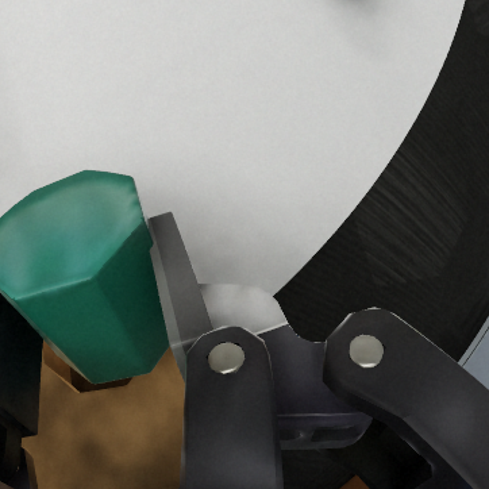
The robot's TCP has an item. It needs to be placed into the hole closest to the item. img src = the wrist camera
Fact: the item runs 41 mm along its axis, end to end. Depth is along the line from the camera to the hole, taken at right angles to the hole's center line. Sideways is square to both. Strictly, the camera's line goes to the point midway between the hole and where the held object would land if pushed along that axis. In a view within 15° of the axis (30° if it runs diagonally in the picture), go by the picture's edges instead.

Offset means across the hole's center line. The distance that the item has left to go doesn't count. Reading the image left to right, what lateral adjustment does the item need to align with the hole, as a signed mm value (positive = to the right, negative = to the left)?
-7.2 mm
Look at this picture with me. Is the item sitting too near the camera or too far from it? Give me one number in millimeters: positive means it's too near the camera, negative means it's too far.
+8.8 mm
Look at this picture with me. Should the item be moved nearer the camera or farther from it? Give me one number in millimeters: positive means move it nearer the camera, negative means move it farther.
-8.8 mm
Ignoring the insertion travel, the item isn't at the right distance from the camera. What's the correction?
Move it farther from the camera.
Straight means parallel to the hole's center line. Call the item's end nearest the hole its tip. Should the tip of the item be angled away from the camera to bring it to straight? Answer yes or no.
yes
